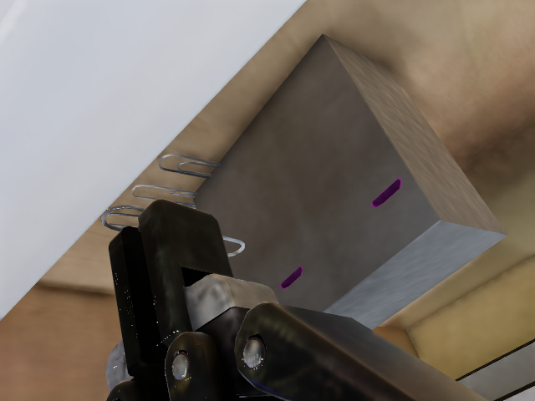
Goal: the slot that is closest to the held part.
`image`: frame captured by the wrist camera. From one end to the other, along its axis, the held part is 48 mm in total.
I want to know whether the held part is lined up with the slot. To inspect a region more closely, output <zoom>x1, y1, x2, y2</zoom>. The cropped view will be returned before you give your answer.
<zoom>160, 140, 350, 330</zoom>
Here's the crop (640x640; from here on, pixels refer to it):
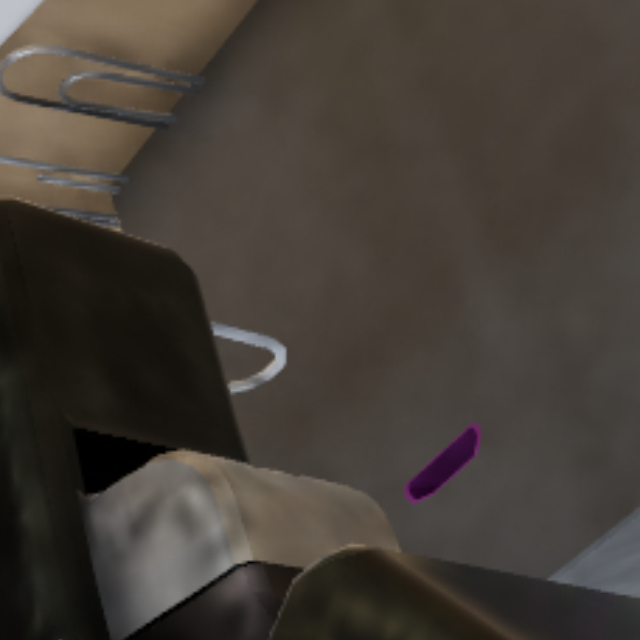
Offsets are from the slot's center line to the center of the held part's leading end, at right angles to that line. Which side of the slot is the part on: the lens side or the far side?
the lens side
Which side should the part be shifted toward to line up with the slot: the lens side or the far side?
the far side
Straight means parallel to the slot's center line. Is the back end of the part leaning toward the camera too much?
Yes
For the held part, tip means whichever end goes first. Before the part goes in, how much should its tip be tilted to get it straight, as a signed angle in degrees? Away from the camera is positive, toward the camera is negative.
-7°
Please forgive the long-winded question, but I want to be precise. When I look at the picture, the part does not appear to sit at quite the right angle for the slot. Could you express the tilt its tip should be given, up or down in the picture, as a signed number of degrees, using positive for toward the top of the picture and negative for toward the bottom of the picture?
+7°
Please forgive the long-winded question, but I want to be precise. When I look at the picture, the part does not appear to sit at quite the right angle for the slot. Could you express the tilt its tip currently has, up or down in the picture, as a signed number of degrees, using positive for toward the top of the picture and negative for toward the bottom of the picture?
-7°
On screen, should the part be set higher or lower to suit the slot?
lower
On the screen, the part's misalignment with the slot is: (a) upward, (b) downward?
(a) upward
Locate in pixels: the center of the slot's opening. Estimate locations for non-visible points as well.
[443, 467]
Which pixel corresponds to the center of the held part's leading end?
[271, 375]
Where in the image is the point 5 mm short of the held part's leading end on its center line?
[233, 365]
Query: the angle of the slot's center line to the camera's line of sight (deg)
46
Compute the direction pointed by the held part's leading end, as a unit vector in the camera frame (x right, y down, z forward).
[0.66, 0.26, 0.71]
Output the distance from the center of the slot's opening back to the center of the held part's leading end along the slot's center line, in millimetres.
28
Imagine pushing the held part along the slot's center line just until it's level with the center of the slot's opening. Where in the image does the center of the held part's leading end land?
[487, 397]
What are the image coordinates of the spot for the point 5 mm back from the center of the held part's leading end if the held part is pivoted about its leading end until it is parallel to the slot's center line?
[227, 371]
